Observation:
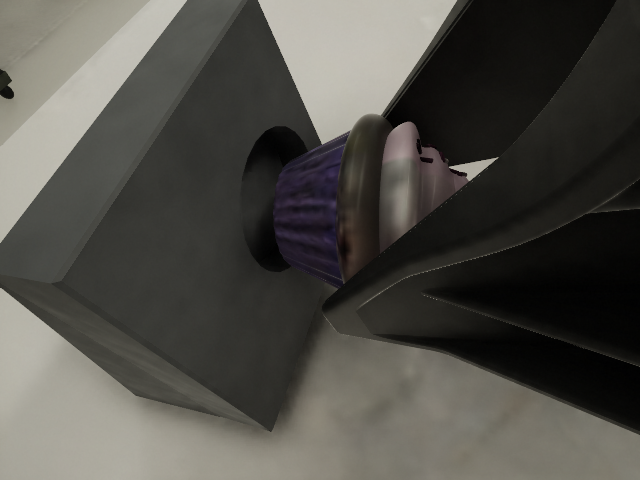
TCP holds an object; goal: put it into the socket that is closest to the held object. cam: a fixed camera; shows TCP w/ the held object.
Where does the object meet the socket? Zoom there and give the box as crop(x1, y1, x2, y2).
crop(150, 100, 440, 390)
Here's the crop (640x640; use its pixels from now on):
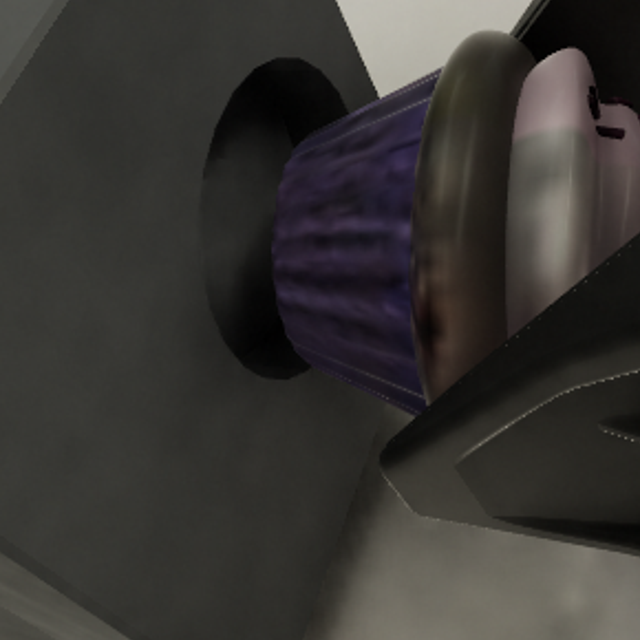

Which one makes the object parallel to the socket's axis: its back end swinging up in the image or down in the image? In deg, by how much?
3° down

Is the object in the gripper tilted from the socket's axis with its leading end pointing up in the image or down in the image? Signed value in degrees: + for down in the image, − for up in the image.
3

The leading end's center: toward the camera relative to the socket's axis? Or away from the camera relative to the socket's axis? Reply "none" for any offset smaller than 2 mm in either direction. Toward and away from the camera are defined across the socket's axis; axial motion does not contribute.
none

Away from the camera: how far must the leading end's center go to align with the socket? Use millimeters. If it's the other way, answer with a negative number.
-0.6

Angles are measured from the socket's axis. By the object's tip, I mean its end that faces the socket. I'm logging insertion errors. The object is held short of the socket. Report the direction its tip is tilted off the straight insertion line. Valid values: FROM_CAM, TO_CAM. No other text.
TO_CAM

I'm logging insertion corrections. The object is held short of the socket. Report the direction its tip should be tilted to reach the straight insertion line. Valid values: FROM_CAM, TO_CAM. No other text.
FROM_CAM
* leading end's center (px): (310, 251)
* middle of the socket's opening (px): (293, 221)
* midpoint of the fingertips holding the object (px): (435, 297)
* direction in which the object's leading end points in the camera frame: [-0.96, -0.01, 0.29]
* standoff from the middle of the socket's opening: 2.4 mm
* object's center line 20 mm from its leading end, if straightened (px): (454, 259)
